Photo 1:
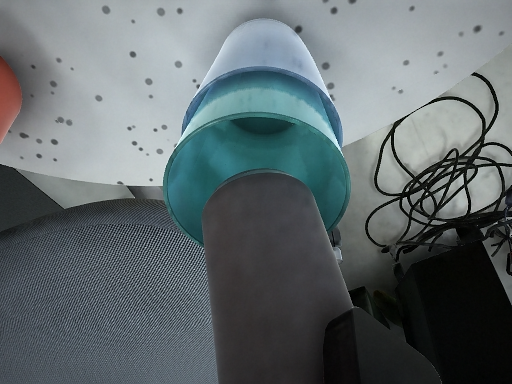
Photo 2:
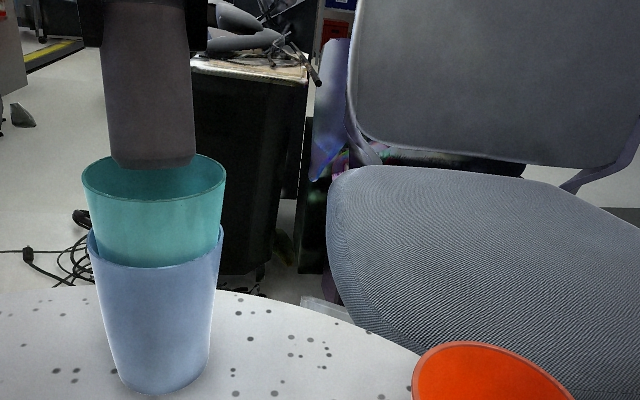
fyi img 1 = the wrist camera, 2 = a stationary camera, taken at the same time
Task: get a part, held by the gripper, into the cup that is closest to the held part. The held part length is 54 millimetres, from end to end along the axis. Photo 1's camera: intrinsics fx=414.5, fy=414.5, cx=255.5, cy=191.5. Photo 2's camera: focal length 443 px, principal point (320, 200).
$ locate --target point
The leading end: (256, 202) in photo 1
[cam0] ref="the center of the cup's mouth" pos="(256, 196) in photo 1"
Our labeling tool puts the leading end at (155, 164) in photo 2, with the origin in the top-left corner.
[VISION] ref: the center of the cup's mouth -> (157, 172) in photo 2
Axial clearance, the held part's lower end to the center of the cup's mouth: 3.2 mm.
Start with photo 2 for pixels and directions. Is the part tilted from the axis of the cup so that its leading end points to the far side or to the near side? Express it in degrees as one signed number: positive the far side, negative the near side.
-14

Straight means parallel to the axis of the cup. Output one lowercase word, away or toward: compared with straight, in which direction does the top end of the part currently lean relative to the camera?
away

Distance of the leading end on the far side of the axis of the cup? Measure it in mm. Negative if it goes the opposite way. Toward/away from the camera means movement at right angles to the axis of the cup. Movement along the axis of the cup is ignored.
-0.4

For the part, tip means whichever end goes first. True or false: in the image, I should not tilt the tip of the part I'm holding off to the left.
False

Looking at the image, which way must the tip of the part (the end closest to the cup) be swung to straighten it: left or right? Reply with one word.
left
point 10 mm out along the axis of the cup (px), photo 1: (255, 223)
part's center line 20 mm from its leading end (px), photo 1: (271, 271)
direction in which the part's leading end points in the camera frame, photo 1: [-0.17, -0.72, 0.67]
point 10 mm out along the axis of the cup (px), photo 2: (156, 145)
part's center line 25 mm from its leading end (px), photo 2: (149, 91)
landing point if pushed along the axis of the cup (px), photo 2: (156, 173)
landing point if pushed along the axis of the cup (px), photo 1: (256, 195)
